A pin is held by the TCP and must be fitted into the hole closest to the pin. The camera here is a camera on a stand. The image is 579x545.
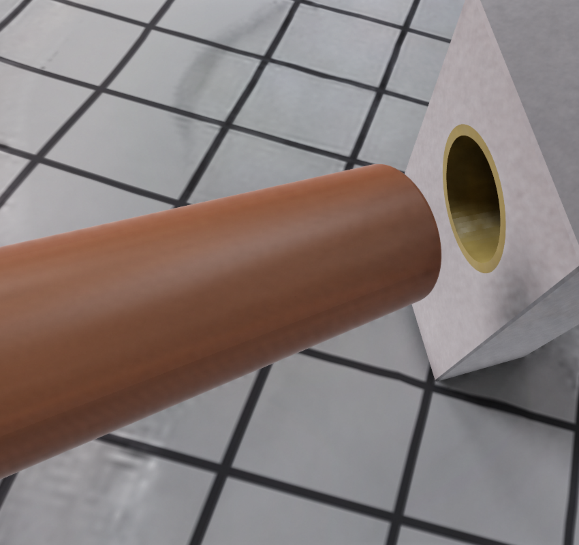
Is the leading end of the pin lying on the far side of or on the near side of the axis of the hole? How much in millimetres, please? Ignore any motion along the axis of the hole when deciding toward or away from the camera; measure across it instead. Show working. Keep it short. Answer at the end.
Leading end at (395, 233), hole at (471, 200)
Gap along the axis ≈ 19.8 mm
Pushed straight in, it lands at (493, 213)
Its miss has a component of 19.9 px to the near side
Scale that way ≈ 2.0 px/mm
Offset = 19.9 / 2.0 = 10.0 mm
Final answer: 10.0 mm to the near side
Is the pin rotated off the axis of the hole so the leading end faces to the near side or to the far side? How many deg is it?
21° to the far side
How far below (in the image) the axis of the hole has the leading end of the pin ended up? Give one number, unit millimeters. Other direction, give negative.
3.5
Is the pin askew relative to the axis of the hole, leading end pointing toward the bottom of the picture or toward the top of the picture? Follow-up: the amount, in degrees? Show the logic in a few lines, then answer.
Leading end at (395, 233)
50 mm back along its center line: (98, 329)
If it were straight, that would be at (92, 294)
The difference has a component of 30.2 px toward the bottom of the picture
At about 7.0 px/mm, that's 30.2 / 7.0 = 4.3 mm
Its back end leans asin(4.3 / 50) = 5° that way, so its leading end points toward the top of the picture
Final answer: 5° up
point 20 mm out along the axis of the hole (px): (378, 218)
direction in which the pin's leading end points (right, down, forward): [0.73, -0.29, 0.61]
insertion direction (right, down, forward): [0.93, -0.21, 0.30]
